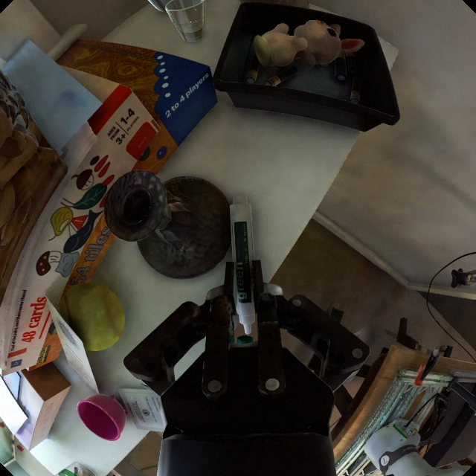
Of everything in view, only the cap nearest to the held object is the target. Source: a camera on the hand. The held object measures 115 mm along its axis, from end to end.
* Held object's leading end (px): (248, 334)
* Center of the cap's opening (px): (244, 338)
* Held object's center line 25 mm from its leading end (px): (246, 307)
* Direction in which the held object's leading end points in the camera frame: [0.06, 1.00, -0.02]
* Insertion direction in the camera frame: [-0.01, 1.00, -0.08]
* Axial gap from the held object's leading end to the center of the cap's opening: 3.9 mm
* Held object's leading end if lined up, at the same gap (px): (245, 333)
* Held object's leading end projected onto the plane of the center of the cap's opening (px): (248, 339)
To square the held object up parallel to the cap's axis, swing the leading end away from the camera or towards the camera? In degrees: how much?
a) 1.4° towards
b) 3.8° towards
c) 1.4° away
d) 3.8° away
b
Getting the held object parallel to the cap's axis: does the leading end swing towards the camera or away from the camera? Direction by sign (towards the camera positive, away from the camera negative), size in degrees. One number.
3.8
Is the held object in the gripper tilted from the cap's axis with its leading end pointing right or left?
Right
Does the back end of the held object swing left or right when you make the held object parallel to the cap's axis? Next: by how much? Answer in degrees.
3.9° right
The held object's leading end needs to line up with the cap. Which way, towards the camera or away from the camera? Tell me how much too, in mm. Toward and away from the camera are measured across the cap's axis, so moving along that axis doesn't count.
Unclear from this view: probably between 0.0 mm and 11.0 mm away. I'd look again from closer, or from another side.
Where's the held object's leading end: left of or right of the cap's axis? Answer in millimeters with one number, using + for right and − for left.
2.6
